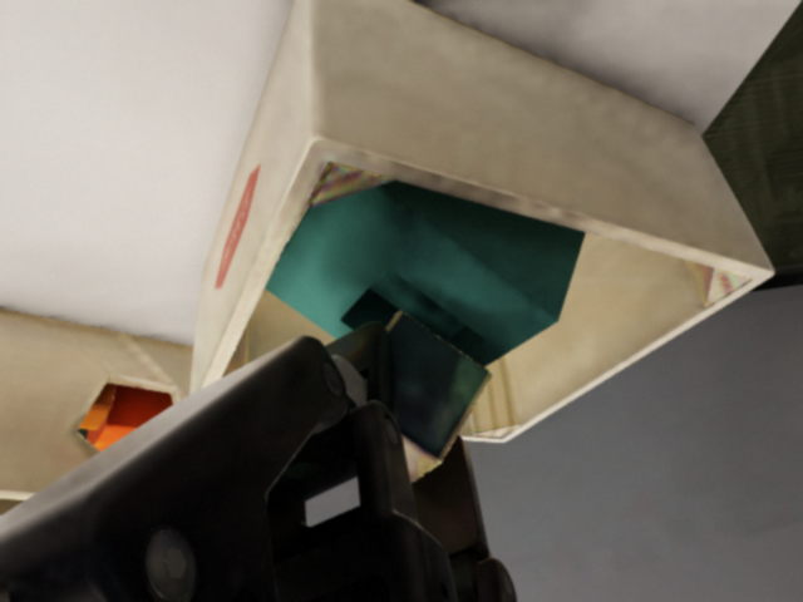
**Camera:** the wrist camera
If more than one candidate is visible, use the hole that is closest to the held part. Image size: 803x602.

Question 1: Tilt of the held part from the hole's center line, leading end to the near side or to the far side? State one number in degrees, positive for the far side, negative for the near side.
-8
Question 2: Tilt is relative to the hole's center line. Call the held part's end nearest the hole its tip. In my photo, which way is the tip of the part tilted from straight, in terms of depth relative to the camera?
Toward the camera
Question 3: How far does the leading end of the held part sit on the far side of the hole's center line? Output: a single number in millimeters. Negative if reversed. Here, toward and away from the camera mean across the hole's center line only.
1.7
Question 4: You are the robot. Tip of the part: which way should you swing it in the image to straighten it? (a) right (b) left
b
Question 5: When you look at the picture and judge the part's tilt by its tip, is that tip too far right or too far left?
The tip is too far right.
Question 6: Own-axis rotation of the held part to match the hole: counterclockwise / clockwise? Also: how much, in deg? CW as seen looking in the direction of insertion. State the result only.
Clockwise, 11 degrees
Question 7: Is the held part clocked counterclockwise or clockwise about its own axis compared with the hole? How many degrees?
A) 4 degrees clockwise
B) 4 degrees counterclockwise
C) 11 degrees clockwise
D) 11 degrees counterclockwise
D
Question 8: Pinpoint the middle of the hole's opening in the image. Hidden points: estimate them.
(408, 329)
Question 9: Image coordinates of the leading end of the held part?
(430, 360)
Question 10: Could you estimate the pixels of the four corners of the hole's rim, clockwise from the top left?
(387, 267), (486, 340), (425, 381), (339, 320)
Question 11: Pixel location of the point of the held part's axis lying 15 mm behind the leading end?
(402, 403)
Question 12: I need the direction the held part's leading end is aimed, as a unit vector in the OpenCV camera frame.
[0.52, -0.69, 0.50]
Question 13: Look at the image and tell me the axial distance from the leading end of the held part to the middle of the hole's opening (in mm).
4.8 mm
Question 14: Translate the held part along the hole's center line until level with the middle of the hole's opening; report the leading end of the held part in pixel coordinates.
(436, 348)
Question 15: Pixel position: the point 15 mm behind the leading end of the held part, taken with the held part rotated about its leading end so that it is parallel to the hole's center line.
(410, 403)
